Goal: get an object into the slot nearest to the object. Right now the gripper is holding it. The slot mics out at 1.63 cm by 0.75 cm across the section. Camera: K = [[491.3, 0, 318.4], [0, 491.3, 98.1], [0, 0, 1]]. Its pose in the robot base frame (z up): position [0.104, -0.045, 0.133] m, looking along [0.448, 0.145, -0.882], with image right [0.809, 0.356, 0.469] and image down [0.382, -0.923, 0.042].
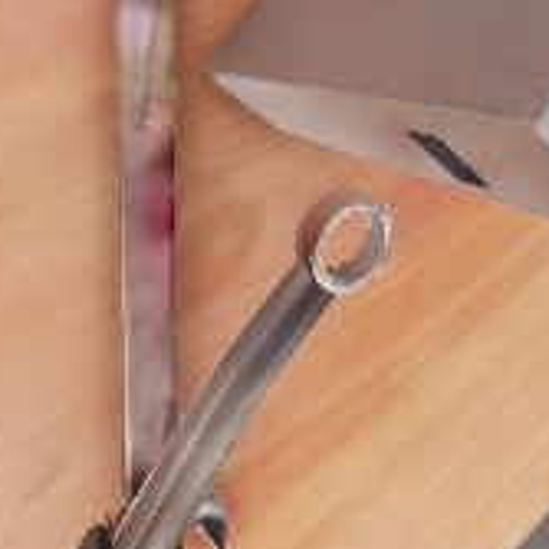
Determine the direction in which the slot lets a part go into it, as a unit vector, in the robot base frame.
[0.22, 0.98, 0.00]
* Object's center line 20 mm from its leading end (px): (297, 325)

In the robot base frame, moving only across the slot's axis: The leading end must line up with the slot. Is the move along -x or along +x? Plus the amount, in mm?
+x, 9.6 mm
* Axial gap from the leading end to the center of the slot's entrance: 11.5 mm

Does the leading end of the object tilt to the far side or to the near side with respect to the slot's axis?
Near side

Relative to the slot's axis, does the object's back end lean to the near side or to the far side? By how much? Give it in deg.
Far side, 6.2°
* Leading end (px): (372, 195)

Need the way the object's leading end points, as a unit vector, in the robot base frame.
[0.16, 0.98, 0.09]
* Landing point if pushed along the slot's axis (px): (412, 126)

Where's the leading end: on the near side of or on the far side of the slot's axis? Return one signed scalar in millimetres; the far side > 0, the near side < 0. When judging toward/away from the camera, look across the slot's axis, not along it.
-6.9

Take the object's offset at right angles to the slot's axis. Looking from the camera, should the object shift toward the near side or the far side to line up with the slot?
Far side
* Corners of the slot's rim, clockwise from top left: (402, 128), (439, 137), (494, 191), (457, 180)
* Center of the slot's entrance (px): (448, 160)
